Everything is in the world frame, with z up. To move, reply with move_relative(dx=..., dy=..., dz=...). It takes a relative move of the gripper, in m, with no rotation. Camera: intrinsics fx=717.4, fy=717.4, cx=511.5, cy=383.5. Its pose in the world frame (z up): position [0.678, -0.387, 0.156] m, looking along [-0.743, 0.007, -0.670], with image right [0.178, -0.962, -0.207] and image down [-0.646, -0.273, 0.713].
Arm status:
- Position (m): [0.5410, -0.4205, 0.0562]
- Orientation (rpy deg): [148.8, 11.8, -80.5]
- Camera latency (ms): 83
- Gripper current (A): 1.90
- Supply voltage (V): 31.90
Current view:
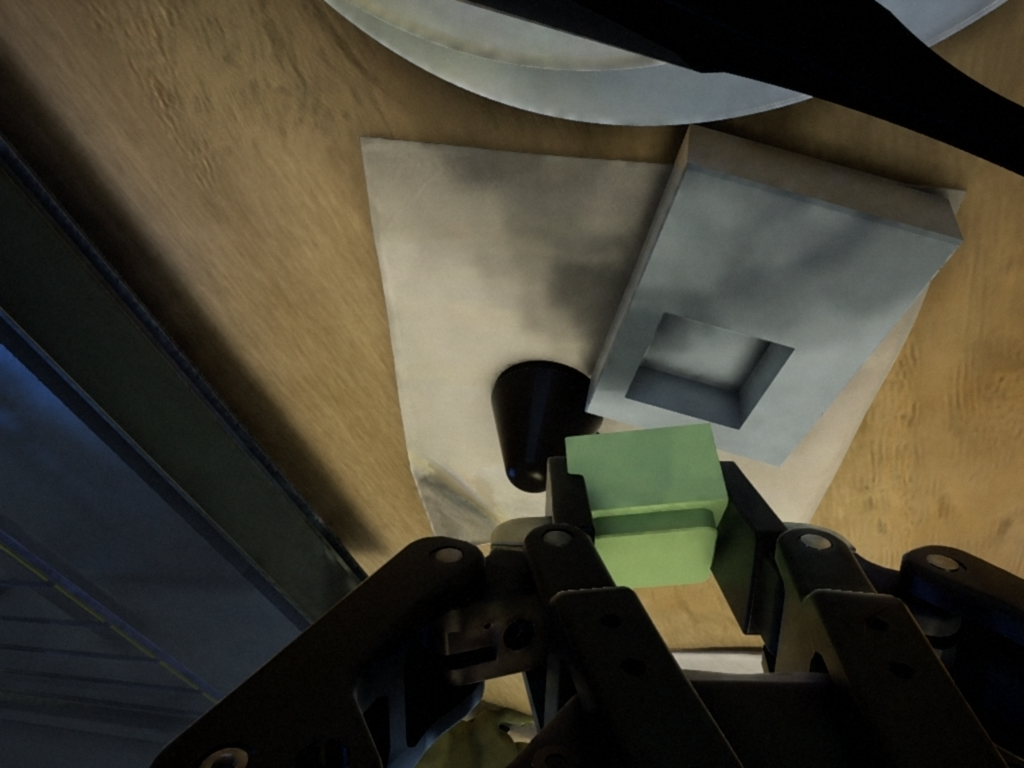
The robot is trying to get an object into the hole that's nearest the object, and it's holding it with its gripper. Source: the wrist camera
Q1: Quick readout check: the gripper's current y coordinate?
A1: -0.4205 m

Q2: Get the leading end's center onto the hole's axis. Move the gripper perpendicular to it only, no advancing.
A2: move_relative(dx=0.0051, dy=-0.0135, dz=0.0000)
